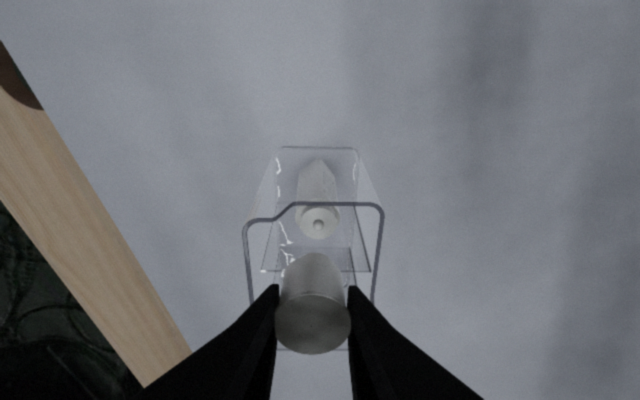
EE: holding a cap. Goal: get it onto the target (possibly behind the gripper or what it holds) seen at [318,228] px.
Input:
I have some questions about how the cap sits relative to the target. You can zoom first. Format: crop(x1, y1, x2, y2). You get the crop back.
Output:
crop(210, 190, 390, 370)
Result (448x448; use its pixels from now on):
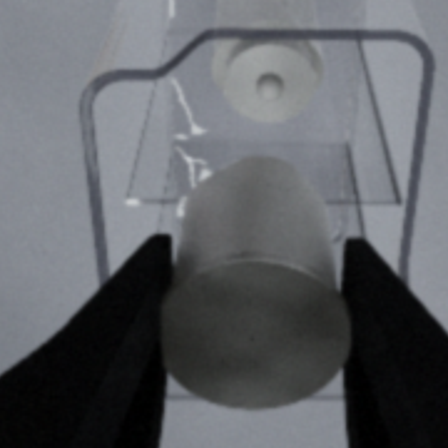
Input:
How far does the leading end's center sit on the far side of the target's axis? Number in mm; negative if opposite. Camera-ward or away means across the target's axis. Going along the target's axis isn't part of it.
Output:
3.2
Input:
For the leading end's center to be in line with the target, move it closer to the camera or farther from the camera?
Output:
Closer
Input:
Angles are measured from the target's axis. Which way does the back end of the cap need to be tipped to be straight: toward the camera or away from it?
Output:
The back end needs to be tipped away from the camera.
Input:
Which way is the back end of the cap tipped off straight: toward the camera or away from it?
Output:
The back end is tipped toward the camera.
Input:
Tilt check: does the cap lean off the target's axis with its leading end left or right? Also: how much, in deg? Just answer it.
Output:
0°
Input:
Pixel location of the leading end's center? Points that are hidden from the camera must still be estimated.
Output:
(256, 217)
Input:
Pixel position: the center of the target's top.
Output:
(269, 94)
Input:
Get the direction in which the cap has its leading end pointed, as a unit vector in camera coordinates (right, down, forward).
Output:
[-0.01, -0.39, 0.92]
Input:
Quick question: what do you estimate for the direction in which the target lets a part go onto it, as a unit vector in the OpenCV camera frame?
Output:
[-0.01, -0.45, 0.89]
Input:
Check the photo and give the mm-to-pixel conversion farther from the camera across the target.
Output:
4.2
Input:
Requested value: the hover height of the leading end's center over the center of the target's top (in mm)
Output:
33.1 mm
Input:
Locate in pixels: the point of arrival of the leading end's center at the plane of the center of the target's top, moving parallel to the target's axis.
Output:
(257, 108)
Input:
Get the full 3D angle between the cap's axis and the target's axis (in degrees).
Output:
4°
